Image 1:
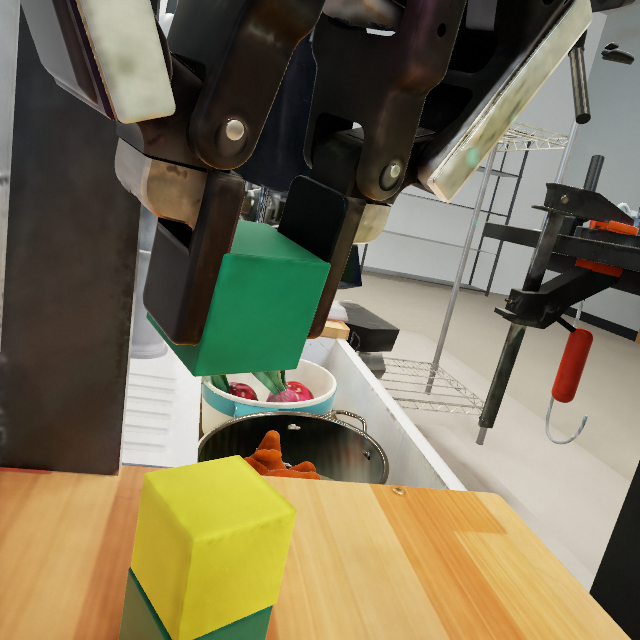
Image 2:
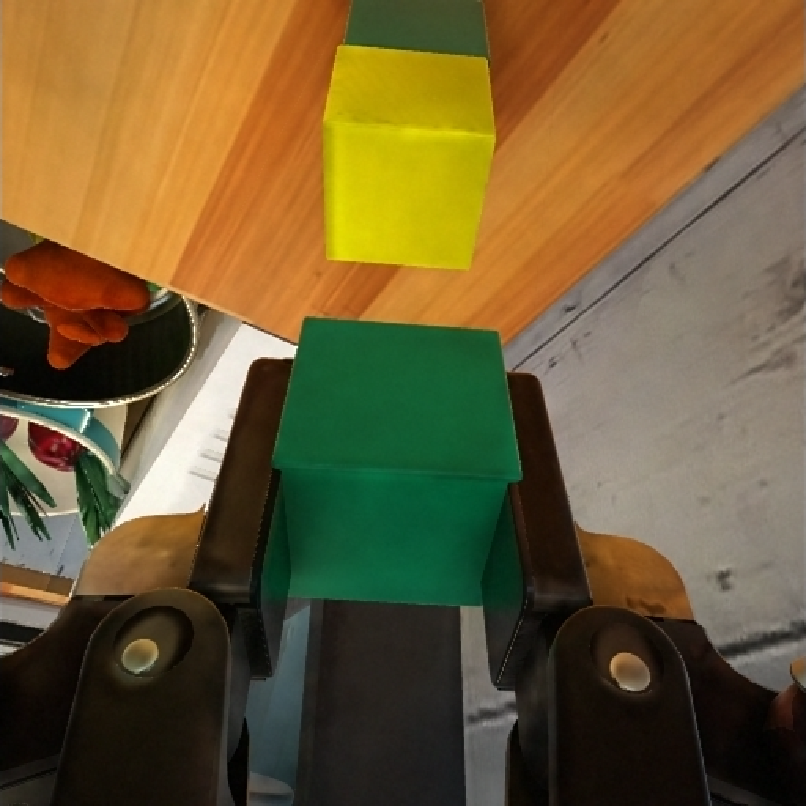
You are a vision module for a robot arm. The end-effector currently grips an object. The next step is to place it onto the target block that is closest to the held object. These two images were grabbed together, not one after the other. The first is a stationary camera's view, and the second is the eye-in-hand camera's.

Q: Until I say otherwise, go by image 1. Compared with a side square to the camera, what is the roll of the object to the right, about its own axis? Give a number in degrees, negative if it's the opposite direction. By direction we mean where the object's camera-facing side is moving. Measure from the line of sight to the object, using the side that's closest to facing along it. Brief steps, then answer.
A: Across its leading end, its midline runs from (167, 345) to (267, 342)
Square to the camera, that would run from (163, 329) to (276, 358)
So it's rolled about 34° to the right
Final answer: 34
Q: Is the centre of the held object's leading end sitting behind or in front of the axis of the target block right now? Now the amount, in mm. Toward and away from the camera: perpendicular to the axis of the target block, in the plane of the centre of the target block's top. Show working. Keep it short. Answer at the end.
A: Image 1: leading end at (221, 344), target block at (220, 490)
Image 2: leading end at (395, 394), target block at (403, 204)
Let g be the gap along the axis, d the offset away from image 1's camera, and s the offset to the right in image 1
s ≈ -6.2 mm
In image 1 it looks 35.0 mm out along the axis: 0.84 g + 0.54 d + 0.01 s = 35.0
In image 2 it looks 0.2 mm across the axis (right is positive): -0.58 d - 0.81 s = 0.2
Solving: g = 36.4 mm, d = 8.3 mm
Final answer: 8.3 mm behind
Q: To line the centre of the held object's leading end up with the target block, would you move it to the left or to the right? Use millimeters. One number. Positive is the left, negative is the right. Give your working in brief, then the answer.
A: Leading end at (221, 344), target block at (220, 490)
Gap along the axis ≈ 36.2 mm
Pushed straight on, it lands at (199, 470)
Its miss has a component of 23.9 px to the left
Scale that way ≈ 3.83 px/mm
Offset = 23.9 / 3.83 = 6.2 mm
Final answer: -6.2
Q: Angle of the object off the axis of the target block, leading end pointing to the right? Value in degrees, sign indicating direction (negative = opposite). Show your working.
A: Leading end at (221, 344)
20 mm back along its center line: (240, 272)
If it were straight, that would be at (233, 267)
The difference has a component of 7.4 px to the right
At about 4.14 px/mm, that's 7.4 / 4.14 = 1.8 mm
Its rear end leans asin(1.8 / 20) = 5° that way, so its leading end points to the left
Final answer: -5
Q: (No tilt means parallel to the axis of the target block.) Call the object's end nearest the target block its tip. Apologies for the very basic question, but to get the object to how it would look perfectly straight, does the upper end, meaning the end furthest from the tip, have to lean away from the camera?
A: Yes
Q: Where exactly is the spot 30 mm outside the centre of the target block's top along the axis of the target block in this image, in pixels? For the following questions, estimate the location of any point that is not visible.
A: (239, 382)
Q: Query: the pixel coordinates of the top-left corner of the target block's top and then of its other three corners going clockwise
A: (142, 472), (239, 453), (299, 509), (194, 540)
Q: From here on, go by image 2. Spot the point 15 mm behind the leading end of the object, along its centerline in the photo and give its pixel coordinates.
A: (393, 463)
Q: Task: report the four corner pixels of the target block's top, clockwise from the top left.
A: (321, 121), (497, 136), (470, 272), (325, 261)
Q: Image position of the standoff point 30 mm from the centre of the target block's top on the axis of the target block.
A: (397, 321)
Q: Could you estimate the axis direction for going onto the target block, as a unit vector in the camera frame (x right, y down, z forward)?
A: [0.03, -0.79, 0.61]
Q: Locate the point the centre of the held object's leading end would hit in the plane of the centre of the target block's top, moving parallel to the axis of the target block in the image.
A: (402, 250)
